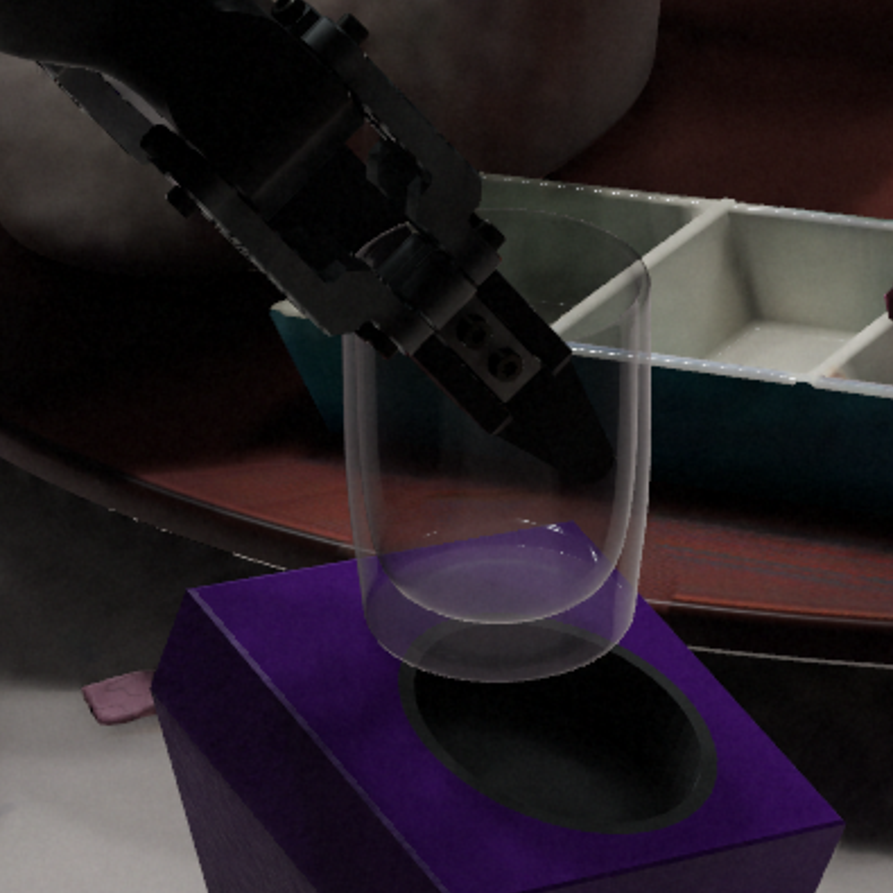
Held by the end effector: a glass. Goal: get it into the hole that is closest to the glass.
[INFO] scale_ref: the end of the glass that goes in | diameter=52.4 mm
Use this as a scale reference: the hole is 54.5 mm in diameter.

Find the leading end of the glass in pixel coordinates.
(499, 613)
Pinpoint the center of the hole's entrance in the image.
(558, 721)
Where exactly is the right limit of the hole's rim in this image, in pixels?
(699, 779)
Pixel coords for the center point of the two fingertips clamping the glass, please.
(525, 405)
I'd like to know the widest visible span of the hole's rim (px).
304 px
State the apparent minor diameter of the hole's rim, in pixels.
175 px
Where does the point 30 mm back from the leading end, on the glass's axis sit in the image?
(498, 470)
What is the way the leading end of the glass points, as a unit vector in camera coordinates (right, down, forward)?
[-0.01, 0.86, 0.50]
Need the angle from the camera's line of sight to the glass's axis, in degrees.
58°
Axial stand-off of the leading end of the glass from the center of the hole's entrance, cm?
0.79 cm
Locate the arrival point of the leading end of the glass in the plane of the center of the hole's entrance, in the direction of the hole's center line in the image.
(486, 646)
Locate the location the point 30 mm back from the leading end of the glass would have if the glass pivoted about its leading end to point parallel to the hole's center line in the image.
(551, 484)
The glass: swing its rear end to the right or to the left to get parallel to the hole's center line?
right
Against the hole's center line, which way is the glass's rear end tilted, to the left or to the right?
left
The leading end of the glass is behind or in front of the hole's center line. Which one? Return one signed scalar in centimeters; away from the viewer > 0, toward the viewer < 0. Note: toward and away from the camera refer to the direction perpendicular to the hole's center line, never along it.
+1.33
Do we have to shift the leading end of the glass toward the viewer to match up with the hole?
yes
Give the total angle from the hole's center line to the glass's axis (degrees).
19°
